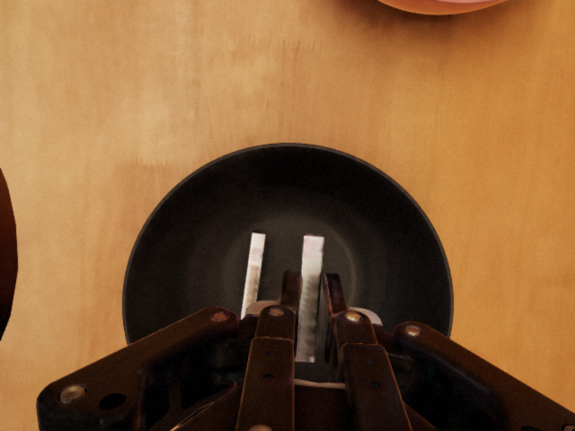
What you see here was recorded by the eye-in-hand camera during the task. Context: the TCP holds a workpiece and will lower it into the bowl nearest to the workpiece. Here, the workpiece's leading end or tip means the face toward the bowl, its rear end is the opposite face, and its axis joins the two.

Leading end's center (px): (308, 293)
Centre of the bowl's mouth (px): (289, 310)
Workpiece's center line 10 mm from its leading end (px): (309, 297)
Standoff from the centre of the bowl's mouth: 13.8 mm
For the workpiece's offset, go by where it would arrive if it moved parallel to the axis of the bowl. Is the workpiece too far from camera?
No
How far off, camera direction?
11.2 mm too close to the camera.
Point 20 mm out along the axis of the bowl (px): (290, 323)
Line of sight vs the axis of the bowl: 18.1°
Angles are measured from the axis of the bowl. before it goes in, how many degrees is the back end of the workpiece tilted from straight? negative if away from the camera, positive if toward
+4.2°
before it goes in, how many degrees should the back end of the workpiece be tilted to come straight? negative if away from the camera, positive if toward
-4.2°
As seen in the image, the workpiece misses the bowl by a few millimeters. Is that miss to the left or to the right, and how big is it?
To the right, 10.6 mm
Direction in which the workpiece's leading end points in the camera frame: [0.01, -0.02, 1.00]
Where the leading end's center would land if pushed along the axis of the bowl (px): (306, 285)
